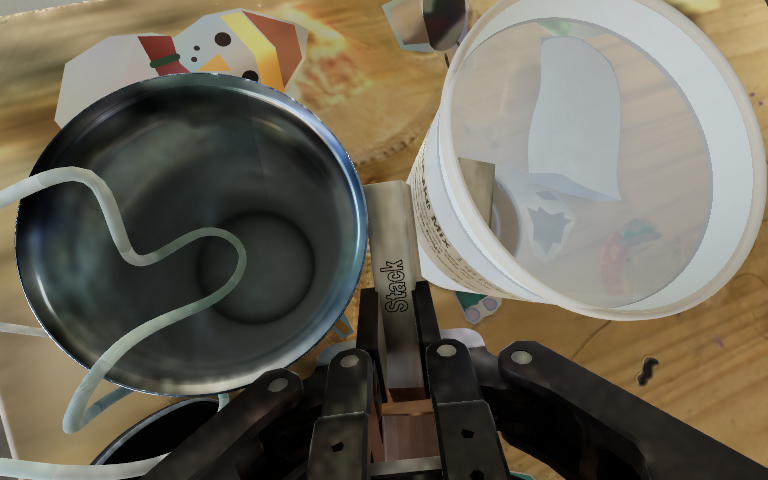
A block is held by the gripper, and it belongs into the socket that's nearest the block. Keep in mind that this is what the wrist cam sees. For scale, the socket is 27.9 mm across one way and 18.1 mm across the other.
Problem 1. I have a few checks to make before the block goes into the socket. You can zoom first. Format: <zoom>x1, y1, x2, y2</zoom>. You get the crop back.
<zoom>250, 170, 560, 480</zoom>
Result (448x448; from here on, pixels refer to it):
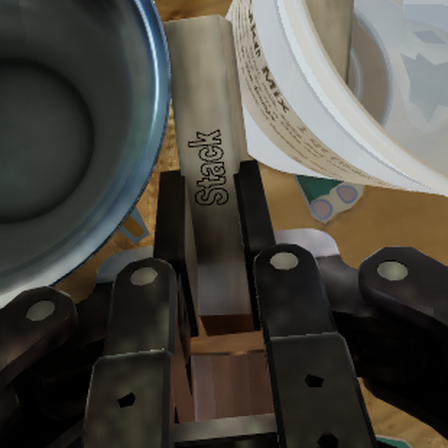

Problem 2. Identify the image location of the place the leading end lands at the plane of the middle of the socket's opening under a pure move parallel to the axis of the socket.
(235, 320)

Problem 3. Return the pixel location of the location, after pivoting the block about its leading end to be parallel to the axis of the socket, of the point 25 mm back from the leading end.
(225, 203)

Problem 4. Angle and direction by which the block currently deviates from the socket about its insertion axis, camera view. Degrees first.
17° clockwise

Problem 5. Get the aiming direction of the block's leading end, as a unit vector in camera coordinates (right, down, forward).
[0.12, 0.99, 0.03]

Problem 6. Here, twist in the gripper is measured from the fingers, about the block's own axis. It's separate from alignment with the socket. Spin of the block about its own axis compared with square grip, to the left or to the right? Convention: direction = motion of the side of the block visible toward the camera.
Left

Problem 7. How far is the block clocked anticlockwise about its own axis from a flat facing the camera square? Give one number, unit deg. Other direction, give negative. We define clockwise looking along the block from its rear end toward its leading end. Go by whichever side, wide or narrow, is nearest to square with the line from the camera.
-10

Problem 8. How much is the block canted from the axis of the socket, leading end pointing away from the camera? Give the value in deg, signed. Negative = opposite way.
+11

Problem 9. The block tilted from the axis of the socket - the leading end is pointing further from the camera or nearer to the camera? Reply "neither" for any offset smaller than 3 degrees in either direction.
Further

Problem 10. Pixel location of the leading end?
(233, 296)

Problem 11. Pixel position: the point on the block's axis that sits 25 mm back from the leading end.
(221, 206)

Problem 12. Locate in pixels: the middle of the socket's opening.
(235, 320)

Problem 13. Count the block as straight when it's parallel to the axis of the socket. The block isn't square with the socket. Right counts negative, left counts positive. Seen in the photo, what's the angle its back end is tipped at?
2°

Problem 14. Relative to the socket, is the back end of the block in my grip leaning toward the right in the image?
No

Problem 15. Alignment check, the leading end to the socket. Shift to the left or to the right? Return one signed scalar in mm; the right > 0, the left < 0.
+0.1
